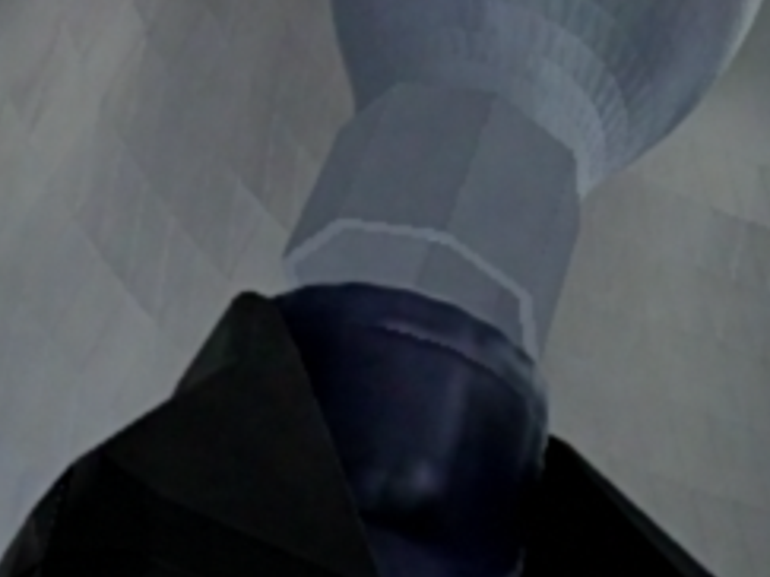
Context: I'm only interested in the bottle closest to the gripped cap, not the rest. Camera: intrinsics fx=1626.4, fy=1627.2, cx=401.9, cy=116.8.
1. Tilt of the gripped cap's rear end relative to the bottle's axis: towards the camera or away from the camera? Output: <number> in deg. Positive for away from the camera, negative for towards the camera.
4
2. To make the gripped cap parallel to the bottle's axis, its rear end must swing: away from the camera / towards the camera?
towards
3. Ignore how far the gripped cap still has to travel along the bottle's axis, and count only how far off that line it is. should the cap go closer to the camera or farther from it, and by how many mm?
closer to the camera, 5 mm
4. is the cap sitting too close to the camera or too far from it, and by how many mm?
too far from the camera, 5 mm
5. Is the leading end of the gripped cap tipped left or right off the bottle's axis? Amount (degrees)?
left, 5 degrees
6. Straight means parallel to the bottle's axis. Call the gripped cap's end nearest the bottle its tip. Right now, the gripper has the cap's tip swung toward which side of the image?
Left
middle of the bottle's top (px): [410, 311]
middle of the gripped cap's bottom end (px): [396, 362]
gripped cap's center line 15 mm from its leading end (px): [364, 487]
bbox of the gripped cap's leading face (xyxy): [248, 271, 548, 442]
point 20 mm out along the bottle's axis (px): [352, 468]
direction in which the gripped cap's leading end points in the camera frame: [0.22, -0.75, 0.62]
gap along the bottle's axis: 3 mm
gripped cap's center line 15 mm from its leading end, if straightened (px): [353, 478]
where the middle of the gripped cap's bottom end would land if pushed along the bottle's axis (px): [404, 341]
